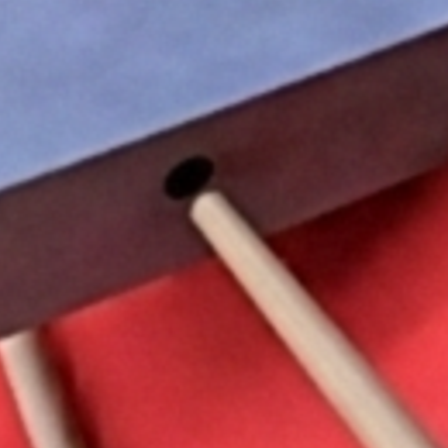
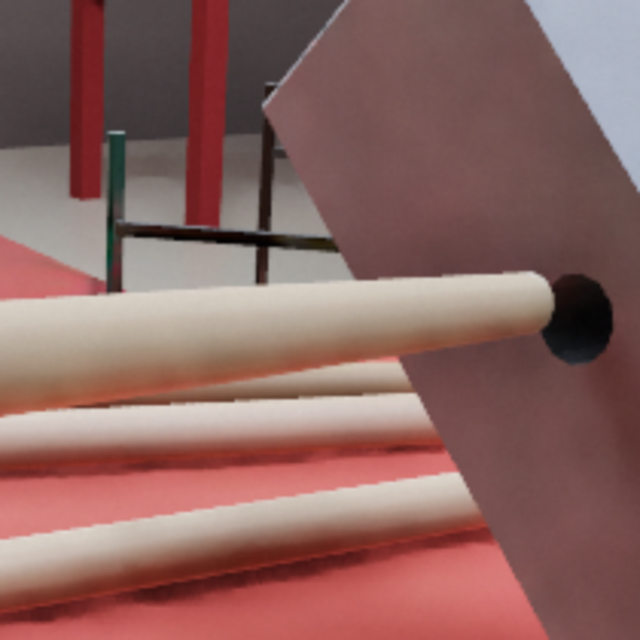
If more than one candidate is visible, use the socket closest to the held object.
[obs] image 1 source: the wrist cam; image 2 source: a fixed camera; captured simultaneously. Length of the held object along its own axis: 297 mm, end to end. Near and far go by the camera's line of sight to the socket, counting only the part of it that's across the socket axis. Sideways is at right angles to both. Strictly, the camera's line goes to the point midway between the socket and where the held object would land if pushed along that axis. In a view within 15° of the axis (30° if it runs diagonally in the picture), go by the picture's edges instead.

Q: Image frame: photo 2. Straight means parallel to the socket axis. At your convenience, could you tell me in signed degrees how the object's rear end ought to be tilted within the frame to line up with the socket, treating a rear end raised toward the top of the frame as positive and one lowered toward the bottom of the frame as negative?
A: -2°

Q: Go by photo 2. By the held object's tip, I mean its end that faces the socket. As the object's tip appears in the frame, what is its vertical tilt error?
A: Tip tilted down

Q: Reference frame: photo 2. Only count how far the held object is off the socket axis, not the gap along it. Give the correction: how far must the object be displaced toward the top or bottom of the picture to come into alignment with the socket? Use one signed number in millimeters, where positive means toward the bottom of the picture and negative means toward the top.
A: +2 mm

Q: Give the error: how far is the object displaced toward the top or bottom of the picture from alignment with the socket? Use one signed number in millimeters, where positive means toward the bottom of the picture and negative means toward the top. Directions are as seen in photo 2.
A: -2 mm

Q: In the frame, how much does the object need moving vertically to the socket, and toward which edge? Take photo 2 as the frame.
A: 2 mm, toward the bottom edge

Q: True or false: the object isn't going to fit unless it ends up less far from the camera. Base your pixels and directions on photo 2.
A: False

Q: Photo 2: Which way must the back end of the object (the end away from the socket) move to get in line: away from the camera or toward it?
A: Away from the camera

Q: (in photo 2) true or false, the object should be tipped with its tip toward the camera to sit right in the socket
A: true
